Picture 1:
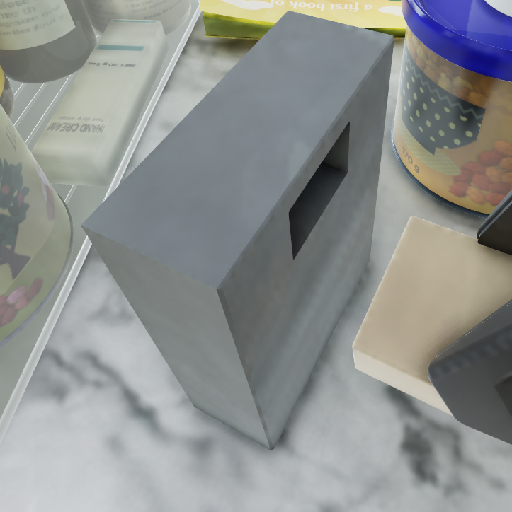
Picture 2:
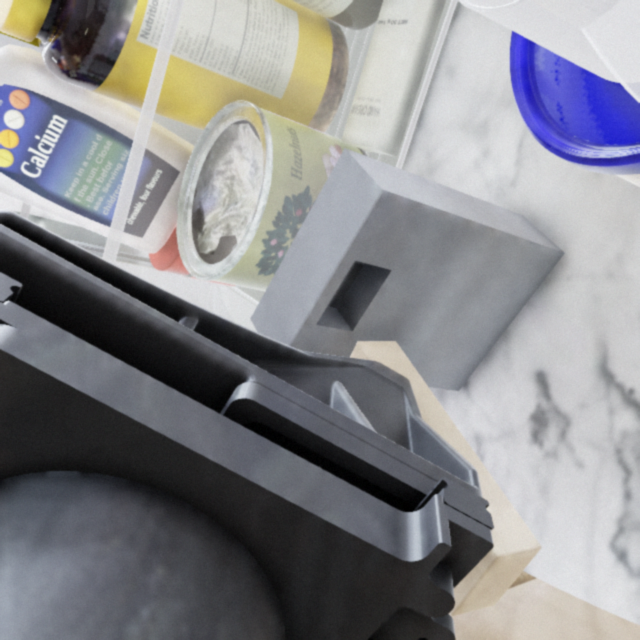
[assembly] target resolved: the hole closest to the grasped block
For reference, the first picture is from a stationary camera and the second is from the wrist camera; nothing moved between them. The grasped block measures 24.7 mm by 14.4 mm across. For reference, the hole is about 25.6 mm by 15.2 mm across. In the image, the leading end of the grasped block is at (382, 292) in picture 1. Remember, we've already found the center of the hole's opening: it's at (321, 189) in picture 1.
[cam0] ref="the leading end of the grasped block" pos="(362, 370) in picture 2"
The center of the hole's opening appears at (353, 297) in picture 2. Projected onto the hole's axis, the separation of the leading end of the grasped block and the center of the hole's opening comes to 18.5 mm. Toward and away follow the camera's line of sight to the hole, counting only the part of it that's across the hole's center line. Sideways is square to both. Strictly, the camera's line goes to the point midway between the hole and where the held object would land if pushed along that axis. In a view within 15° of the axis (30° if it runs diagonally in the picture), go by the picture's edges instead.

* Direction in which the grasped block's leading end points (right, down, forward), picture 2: [-0.39, -0.63, 0.68]
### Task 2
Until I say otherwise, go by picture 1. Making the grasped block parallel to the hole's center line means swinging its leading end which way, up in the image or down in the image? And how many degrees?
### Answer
Down, 0.2°
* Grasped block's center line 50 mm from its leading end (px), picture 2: (443, 499)
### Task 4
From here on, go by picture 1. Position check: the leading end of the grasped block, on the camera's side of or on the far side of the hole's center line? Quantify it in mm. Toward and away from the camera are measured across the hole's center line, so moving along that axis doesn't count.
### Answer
Camera's side, 5.8 mm
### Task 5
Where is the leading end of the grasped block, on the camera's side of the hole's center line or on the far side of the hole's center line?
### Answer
Camera's side
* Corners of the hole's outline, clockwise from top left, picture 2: (355, 260), (391, 270), (352, 331), (315, 324)
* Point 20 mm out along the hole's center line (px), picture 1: (420, 225)
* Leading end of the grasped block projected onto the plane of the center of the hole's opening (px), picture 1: (287, 252)
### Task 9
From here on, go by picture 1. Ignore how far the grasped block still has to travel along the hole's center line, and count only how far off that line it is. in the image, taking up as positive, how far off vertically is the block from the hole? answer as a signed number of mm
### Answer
-13.4 mm
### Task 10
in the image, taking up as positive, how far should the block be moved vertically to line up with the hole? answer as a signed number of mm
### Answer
+13.4 mm
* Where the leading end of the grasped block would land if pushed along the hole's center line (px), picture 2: (338, 333)
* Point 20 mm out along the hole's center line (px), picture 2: (381, 337)
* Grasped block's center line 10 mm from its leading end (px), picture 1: (439, 316)
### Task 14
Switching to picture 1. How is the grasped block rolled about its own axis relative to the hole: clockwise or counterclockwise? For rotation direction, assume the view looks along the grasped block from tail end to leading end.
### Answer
Counterclockwise
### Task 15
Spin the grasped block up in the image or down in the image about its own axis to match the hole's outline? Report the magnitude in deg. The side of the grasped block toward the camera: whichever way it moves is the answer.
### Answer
Up, 9.9°
